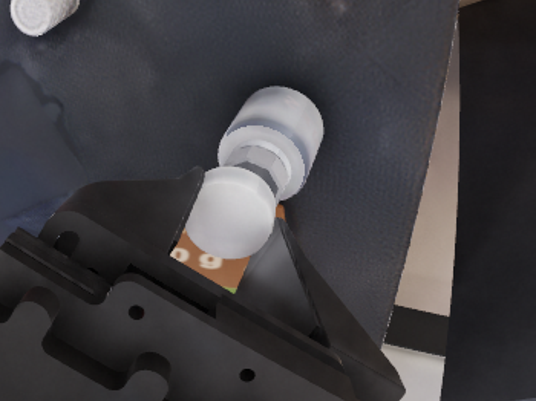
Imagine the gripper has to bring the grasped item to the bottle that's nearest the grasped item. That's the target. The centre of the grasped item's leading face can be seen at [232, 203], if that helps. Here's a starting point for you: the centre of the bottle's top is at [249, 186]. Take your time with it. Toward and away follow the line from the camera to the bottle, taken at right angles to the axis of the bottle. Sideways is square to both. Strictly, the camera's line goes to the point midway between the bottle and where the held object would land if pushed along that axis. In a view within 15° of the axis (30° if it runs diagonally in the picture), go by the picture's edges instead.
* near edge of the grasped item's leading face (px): [250, 168]
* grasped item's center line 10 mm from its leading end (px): [227, 220]
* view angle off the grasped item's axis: 32 deg
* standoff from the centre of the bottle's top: 11.6 mm
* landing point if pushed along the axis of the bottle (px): [243, 182]
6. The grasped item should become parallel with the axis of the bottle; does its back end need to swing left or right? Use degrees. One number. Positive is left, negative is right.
7
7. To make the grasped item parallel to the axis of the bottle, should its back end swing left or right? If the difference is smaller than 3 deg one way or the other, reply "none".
left
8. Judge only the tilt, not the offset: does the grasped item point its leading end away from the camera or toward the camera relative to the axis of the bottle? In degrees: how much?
away, 9 deg
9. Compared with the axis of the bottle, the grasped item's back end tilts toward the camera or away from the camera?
toward
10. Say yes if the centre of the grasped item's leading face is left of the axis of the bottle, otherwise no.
yes
